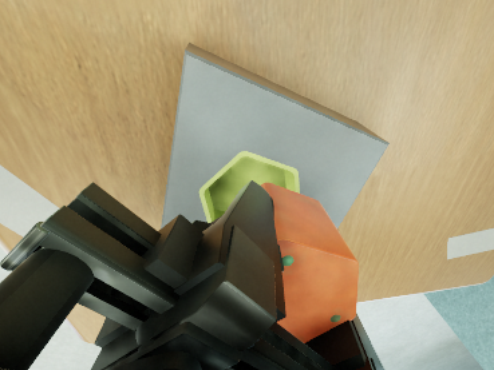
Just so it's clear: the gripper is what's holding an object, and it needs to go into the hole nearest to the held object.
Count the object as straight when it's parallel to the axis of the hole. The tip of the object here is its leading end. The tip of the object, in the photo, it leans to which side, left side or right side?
right
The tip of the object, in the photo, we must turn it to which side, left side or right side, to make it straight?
left
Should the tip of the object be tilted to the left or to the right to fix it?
The tip should be tilted to the left.
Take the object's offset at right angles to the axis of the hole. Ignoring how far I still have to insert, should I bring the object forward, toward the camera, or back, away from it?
I should bring it forward.
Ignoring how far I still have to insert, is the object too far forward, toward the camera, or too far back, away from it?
It's too far back.
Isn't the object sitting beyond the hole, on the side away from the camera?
Yes
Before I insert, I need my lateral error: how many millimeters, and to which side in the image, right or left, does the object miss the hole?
5 mm, right
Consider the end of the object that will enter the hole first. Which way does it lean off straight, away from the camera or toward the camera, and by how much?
Away from the camera, 8°
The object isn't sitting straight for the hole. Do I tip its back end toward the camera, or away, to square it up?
Away
